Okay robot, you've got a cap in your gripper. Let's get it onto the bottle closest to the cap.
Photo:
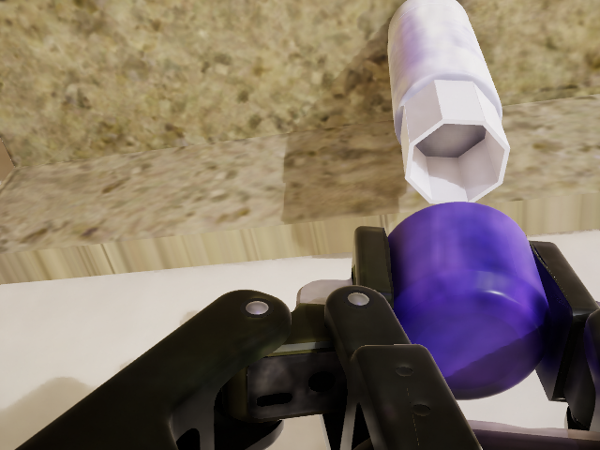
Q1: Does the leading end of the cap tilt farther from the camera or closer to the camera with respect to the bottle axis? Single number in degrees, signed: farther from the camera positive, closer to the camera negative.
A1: +0.9
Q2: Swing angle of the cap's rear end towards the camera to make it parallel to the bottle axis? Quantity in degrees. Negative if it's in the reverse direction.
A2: -0.9
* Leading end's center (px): [452, 260]
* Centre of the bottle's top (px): [457, 163]
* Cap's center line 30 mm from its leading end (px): [469, 348]
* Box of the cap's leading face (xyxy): [378, 198, 528, 315]
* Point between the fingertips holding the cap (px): [448, 265]
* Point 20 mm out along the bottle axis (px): [465, 200]
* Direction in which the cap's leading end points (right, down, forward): [0.07, -0.57, 0.82]
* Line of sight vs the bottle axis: 31.6°
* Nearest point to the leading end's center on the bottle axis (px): [479, 258]
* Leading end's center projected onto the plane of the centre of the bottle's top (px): [435, 165]
